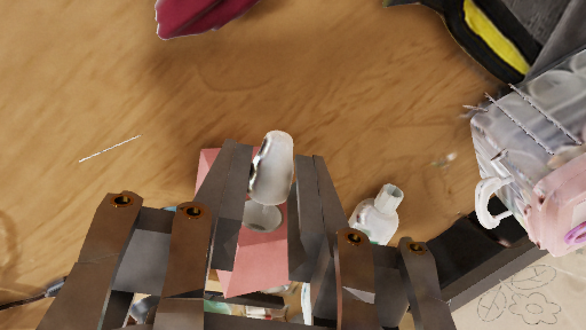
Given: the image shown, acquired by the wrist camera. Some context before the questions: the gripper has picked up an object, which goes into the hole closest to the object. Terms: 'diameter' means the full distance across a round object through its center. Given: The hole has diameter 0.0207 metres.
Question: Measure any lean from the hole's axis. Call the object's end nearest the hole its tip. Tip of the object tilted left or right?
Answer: Right
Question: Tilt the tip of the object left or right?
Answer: Left
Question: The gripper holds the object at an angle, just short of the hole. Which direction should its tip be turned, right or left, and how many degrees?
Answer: Left, 1.7 degrees
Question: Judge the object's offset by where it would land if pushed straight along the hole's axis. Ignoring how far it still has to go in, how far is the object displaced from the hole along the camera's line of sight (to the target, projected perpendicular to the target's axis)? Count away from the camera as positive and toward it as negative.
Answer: -3.3 mm
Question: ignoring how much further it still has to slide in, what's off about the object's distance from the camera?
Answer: it's too close
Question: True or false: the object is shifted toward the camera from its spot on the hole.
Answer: True
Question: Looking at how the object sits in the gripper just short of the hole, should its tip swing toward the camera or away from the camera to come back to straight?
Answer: Its tip should swing 6.2° away from the camera.
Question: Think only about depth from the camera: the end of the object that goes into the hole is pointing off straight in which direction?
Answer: Toward the camera
